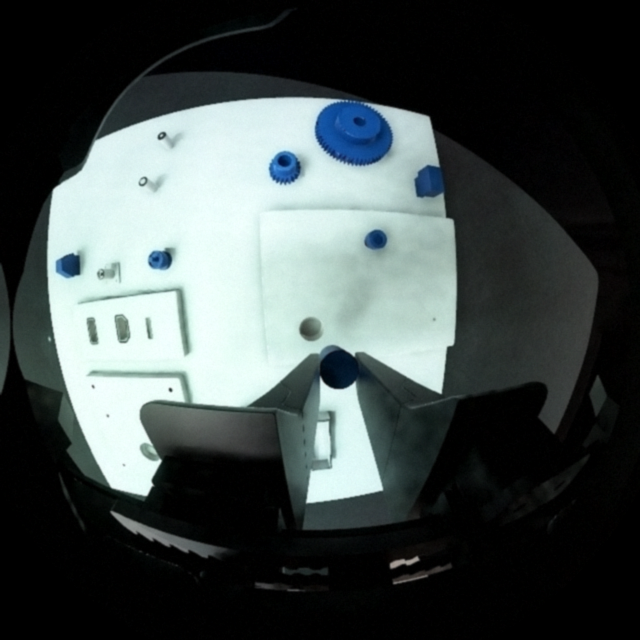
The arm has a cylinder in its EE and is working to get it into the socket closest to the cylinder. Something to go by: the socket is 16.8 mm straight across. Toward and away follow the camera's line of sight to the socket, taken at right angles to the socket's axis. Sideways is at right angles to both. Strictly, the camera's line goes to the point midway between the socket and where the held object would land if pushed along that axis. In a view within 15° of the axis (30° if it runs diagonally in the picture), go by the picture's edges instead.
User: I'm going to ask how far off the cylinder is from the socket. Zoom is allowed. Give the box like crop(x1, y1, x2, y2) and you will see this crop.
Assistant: crop(250, 310, 380, 440)
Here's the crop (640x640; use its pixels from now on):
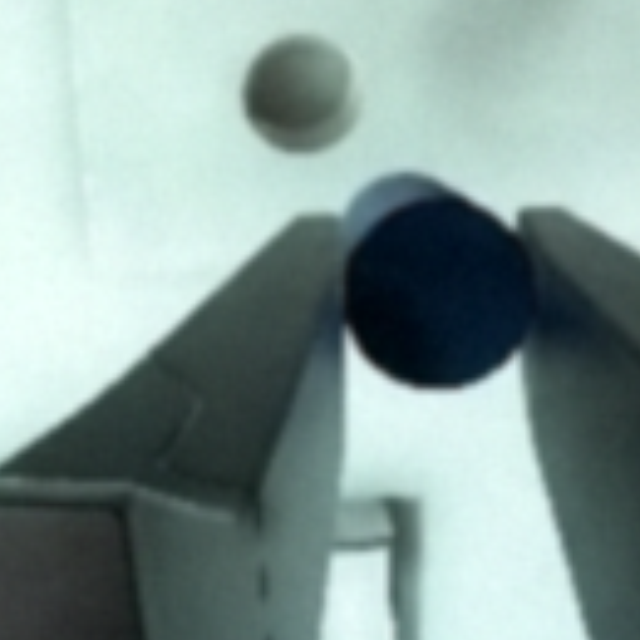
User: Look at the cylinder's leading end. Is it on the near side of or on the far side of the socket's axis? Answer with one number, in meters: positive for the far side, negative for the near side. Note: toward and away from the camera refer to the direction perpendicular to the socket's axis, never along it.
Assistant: 0.016
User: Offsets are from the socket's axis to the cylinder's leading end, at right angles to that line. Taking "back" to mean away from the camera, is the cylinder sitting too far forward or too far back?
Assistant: too far back
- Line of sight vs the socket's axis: 13°
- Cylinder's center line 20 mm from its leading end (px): (416, 256)
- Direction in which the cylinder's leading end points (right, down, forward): [-0.01, 0.06, 1.00]
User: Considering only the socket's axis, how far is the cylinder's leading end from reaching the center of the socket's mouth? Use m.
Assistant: Can't tell exactly from nearly end-on: about 0.014 to 0.032 m. A side view would settle it.
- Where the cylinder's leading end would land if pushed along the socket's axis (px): (371, 182)
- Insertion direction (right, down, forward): [-0.14, -0.16, 0.98]
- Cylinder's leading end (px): (404, 238)
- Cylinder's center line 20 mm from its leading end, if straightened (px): (439, 296)
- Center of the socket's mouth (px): (304, 94)
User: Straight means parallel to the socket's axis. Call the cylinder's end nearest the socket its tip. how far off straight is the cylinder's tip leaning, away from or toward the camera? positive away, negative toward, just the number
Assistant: +15°
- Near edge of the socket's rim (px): (274, 41)
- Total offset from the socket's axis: 0.016 m
